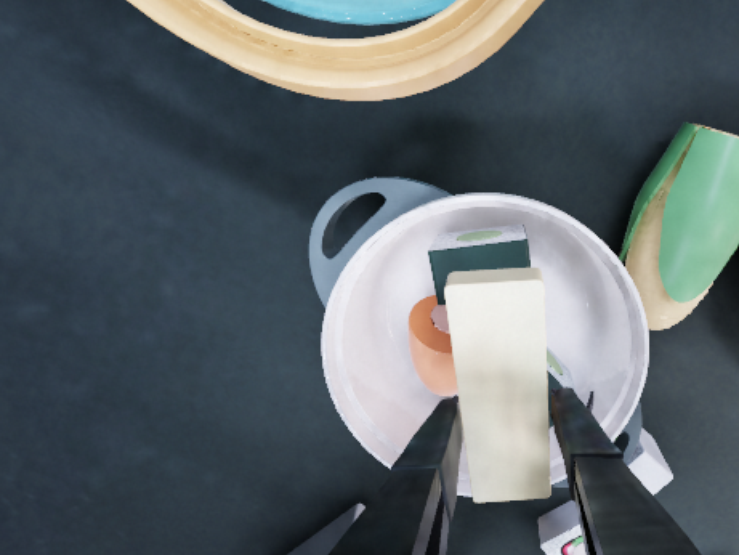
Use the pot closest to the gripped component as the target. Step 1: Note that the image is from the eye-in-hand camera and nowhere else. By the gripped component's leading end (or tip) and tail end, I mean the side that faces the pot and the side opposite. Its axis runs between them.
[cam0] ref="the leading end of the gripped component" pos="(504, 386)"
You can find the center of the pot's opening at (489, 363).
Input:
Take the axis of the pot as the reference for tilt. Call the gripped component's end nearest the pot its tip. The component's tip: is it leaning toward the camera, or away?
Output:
toward
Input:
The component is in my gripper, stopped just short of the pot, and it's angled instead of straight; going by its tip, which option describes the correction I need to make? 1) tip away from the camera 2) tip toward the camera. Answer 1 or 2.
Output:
1
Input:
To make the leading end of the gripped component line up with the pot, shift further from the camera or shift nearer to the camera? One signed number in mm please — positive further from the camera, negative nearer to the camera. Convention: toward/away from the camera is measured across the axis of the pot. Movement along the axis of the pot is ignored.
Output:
+4.7
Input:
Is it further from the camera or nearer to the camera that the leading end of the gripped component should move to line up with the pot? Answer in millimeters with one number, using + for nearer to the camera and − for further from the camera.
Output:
-4.7
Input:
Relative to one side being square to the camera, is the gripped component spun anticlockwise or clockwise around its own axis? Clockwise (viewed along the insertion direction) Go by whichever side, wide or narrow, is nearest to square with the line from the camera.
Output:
anticlockwise
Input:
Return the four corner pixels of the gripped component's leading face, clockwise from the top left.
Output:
(447, 271), (541, 266), (549, 476), (474, 481)
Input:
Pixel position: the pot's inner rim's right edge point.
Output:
(644, 363)
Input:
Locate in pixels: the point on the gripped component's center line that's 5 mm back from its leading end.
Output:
(504, 395)
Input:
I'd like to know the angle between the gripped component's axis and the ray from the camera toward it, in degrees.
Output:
33 degrees
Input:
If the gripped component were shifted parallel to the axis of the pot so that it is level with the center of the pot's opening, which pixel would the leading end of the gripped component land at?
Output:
(503, 351)
